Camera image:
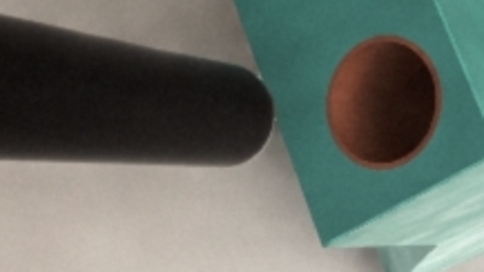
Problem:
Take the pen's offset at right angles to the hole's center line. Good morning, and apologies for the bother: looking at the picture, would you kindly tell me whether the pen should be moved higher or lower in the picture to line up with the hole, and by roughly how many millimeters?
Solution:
Higher, by 4.4 mm
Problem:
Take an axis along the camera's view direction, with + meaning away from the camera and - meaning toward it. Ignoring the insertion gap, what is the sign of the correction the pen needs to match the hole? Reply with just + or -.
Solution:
+
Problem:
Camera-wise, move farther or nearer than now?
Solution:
Farther
